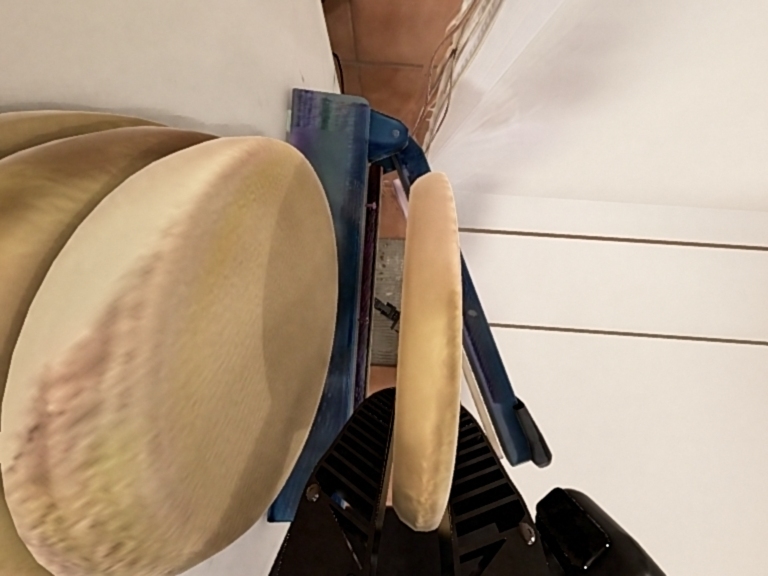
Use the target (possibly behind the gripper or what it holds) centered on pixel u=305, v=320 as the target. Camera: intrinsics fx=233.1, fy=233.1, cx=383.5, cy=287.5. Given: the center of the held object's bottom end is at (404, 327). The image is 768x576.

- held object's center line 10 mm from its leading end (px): (422, 329)
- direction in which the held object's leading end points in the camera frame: [-0.99, -0.05, 0.11]
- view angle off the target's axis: 71.4°
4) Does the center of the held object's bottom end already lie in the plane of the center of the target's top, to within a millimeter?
no
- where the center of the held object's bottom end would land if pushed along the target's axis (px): (316, 321)
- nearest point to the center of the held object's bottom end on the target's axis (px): (407, 327)
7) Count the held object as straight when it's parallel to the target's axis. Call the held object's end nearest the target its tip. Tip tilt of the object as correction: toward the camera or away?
As correction, the tip should be tilted 5.6° toward the camera.
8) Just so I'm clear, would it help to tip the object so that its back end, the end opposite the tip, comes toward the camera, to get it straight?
No
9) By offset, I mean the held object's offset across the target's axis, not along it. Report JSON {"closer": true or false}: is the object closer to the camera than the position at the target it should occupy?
{"closer": false}
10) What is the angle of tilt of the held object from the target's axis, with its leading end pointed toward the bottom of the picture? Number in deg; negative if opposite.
-0.2
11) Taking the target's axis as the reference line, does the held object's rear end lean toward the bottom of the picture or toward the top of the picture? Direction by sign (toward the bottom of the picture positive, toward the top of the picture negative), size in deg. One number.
0.2
